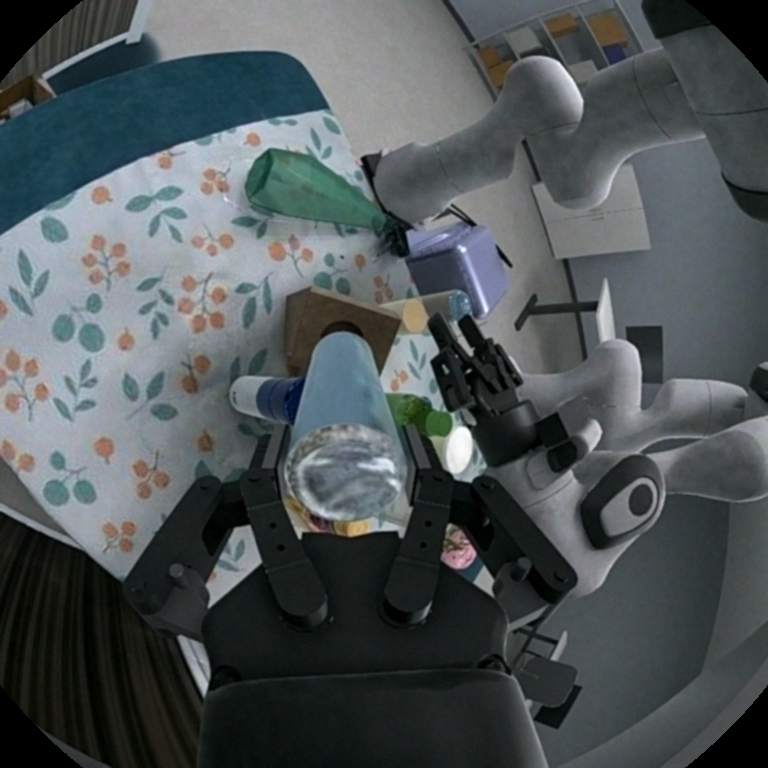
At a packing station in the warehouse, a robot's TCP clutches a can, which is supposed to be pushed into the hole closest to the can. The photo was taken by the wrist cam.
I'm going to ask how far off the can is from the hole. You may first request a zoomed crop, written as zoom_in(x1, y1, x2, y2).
zoom_in(220, 260, 510, 550)
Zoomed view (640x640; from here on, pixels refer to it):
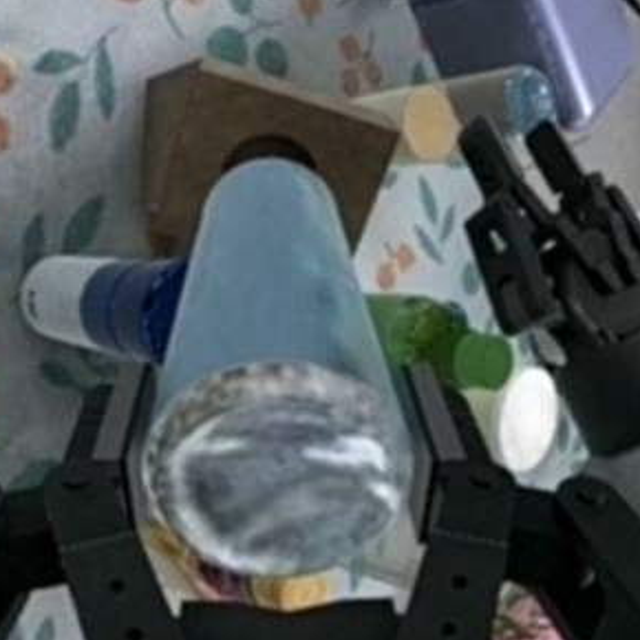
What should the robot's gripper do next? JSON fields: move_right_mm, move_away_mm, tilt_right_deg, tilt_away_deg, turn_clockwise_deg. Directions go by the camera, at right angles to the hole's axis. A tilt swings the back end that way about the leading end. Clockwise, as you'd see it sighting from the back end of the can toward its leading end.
{"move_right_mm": 0.0, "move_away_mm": 20.5, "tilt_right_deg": 0, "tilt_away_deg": 0, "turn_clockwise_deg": 0}
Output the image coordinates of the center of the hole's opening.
(268, 182)
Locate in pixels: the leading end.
(270, 223)
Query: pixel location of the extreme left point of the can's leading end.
(202, 226)
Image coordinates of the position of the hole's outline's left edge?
(218, 184)
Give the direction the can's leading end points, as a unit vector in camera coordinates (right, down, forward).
[-0.12, -0.41, 0.90]
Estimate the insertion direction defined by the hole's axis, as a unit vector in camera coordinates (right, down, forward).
[-0.13, -0.41, 0.90]
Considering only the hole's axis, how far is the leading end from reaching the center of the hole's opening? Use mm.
Hard to tell from this far: probably 104 to 144 mm. A closer look would settle it.
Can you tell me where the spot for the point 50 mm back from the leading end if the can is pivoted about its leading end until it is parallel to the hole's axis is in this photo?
(272, 280)
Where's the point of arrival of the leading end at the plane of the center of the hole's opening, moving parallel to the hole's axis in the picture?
(267, 144)
